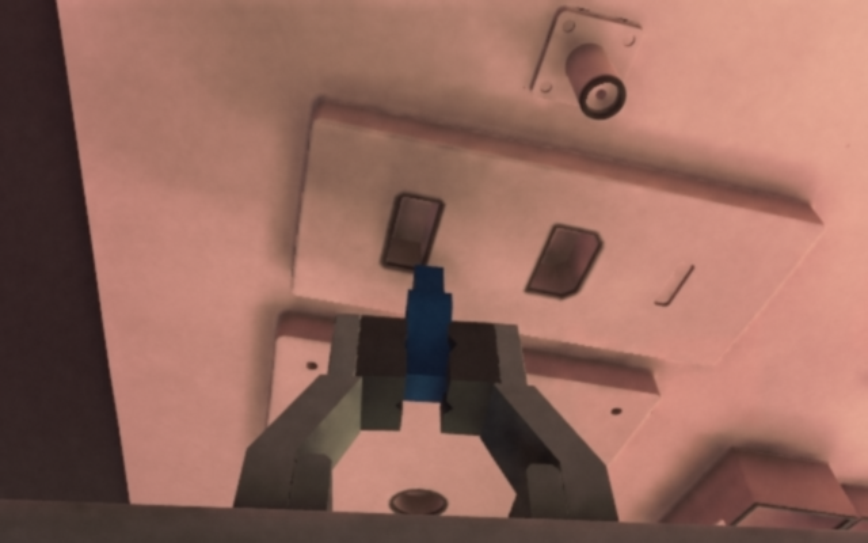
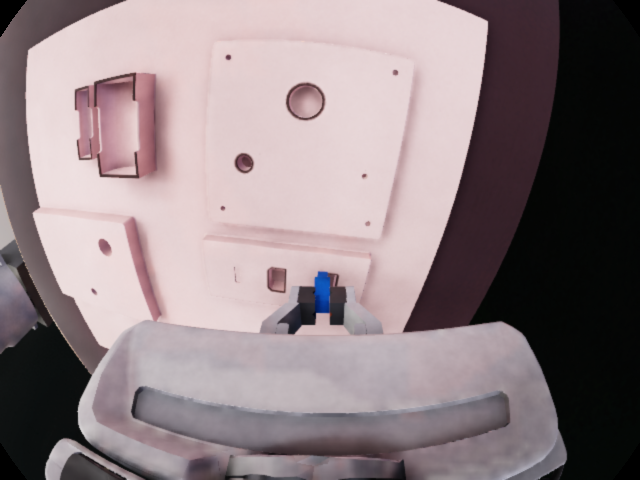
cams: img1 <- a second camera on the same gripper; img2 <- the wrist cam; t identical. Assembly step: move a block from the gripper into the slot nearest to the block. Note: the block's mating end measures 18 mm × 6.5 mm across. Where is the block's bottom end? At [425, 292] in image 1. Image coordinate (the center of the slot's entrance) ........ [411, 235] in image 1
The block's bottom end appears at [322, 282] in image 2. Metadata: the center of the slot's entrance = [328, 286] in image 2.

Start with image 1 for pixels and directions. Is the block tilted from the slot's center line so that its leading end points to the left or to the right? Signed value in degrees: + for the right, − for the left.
-1
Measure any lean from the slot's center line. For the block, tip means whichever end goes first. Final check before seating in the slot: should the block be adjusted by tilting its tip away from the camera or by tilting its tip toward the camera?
It should be adjusted by tilting its tip 5° away from the camera.
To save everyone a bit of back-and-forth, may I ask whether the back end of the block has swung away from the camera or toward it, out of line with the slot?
Away
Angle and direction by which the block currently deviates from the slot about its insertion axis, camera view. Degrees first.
8° counterclockwise
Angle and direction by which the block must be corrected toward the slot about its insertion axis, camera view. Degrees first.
8° clockwise
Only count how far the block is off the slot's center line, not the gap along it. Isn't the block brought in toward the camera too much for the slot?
No
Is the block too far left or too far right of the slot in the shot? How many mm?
Right, 3.5 mm
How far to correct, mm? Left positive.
3.5 mm
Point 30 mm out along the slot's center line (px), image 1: [407, 332]
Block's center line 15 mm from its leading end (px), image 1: [425, 345]
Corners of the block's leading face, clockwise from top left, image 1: [414, 264], [443, 266], [435, 318], [408, 316]
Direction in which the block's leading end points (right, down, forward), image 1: [-0.01, -0.72, 0.69]
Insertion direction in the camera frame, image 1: [0.00, -0.66, 0.75]
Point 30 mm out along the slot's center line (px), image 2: [329, 316]
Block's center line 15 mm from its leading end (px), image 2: [322, 296]
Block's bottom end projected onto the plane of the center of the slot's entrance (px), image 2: [322, 275]
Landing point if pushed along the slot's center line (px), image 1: [425, 268]
